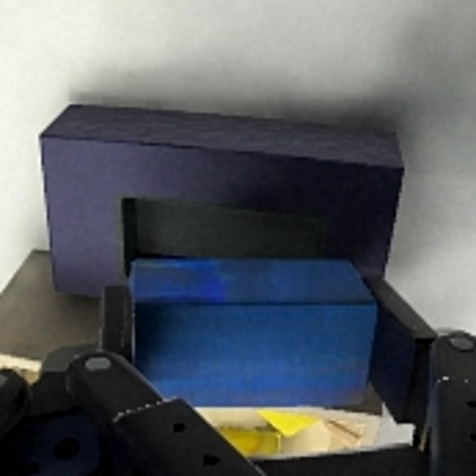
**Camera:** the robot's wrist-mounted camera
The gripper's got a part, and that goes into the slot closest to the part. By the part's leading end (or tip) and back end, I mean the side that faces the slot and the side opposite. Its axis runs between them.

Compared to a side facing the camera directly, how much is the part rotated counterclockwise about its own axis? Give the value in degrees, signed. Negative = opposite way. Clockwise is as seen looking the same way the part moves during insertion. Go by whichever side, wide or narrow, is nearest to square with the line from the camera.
-17

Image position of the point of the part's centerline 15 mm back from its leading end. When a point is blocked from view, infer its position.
(247, 333)

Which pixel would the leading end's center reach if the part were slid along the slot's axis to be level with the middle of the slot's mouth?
(251, 257)

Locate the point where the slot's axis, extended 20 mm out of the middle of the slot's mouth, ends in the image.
(206, 286)

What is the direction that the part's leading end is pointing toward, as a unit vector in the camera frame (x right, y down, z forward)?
[0.06, -0.34, 0.94]

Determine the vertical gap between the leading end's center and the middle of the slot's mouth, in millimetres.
27 mm

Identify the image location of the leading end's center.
(240, 308)

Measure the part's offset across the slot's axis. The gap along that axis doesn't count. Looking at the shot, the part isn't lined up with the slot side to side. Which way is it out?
Right

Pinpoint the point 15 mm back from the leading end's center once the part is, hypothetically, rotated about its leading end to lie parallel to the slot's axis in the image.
(233, 342)

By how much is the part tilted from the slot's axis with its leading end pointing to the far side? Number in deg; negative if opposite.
14

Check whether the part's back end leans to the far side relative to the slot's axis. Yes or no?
No

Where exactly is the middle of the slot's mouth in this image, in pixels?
(217, 249)

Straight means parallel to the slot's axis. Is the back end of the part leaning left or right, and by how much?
Right, 11°

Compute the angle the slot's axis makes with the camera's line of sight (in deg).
32 degrees
